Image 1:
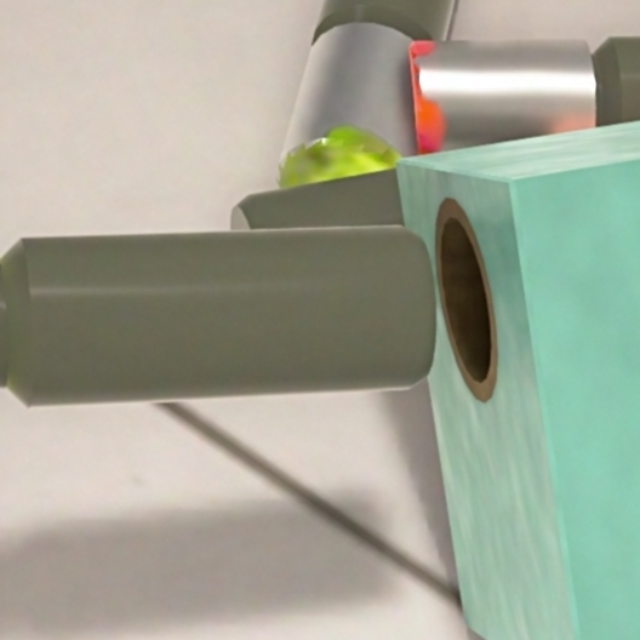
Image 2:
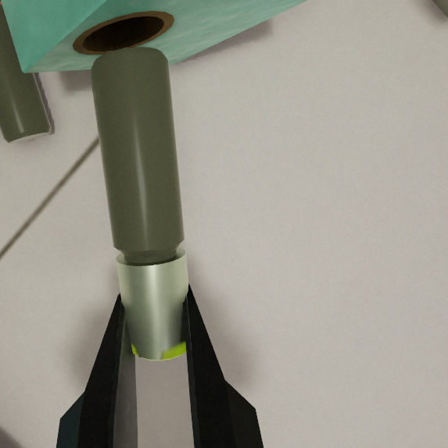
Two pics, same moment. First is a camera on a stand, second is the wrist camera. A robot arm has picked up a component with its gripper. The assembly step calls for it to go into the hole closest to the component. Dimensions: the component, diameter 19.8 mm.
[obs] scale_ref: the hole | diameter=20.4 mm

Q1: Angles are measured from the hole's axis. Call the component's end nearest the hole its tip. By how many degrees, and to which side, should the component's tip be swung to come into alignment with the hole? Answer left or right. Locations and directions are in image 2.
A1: 6 degrees, left

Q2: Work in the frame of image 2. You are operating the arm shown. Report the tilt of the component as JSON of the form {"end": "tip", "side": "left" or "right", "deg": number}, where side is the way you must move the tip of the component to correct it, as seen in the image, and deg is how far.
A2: {"end": "tip", "side": "left", "deg": 6}

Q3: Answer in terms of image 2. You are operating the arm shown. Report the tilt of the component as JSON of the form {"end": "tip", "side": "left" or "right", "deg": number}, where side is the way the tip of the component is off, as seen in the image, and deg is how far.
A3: {"end": "tip", "side": "right", "deg": 6}

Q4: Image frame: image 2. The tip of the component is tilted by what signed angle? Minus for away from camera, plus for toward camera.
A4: -4°

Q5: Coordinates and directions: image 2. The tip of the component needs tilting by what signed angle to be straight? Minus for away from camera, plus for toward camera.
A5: +4°
